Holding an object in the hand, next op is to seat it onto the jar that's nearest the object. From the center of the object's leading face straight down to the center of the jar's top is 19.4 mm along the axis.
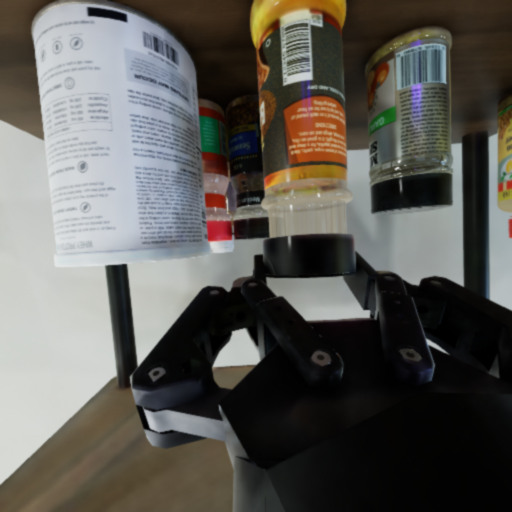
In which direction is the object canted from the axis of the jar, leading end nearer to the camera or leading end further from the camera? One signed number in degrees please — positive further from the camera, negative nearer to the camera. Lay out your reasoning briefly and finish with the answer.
If it were straight, the object would be seen about 90° from end-on
It's seen about 85° from end-on
Its tail end leans 90 - 85 = 5° nearer to the camera, so its leading end points further from the camera
So: 5
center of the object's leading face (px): (306, 238)
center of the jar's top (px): (305, 207)
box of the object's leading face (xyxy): [262, 233, 354, 242]
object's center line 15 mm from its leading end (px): (307, 263)
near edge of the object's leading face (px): (306, 234)
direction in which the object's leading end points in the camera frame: [-0.04, -1.00, 0.03]
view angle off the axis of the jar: 83°
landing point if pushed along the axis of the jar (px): (305, 207)
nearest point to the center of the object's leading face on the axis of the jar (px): (307, 238)
